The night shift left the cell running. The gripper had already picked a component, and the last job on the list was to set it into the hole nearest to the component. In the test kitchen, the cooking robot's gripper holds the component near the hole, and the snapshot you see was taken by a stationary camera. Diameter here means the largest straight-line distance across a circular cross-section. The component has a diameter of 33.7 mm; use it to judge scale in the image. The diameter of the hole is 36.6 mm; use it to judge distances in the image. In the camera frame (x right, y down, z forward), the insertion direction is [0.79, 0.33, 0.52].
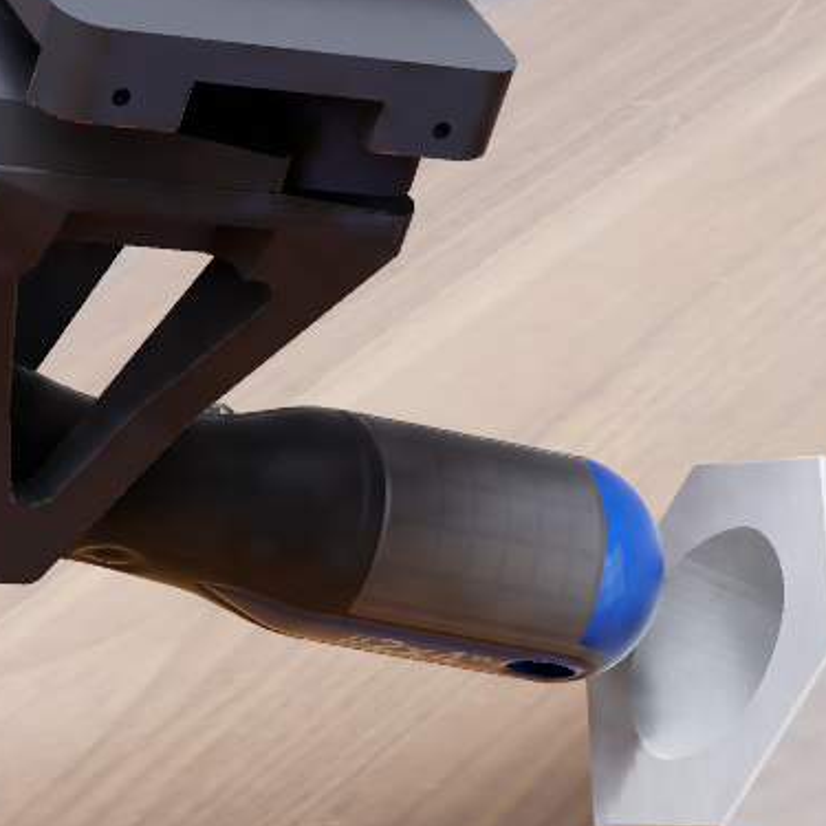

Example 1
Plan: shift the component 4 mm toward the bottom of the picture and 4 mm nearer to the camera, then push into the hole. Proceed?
No. Swing the component's tail end 10.4° toward the top of the picture, pivoting on its leading end. Then make that move, and guide it straight in.
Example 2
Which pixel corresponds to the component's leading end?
(644, 585)
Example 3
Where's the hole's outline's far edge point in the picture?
(645, 617)
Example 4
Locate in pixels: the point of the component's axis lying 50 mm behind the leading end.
(343, 528)
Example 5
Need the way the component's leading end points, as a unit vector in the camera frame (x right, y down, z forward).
[0.86, 0.17, 0.48]
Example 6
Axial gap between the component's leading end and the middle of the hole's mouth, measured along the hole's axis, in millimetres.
11 mm
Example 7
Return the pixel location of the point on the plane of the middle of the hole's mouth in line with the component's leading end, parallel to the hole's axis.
(701, 609)
